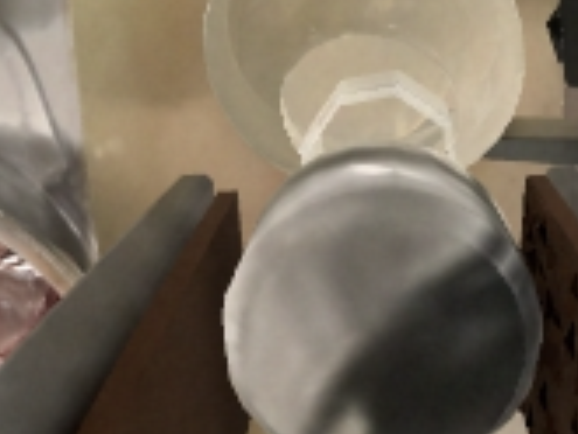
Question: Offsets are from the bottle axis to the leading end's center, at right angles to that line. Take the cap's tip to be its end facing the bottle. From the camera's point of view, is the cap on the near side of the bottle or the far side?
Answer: The far side.

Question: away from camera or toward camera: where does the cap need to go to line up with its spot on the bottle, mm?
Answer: toward camera, 3.4 mm
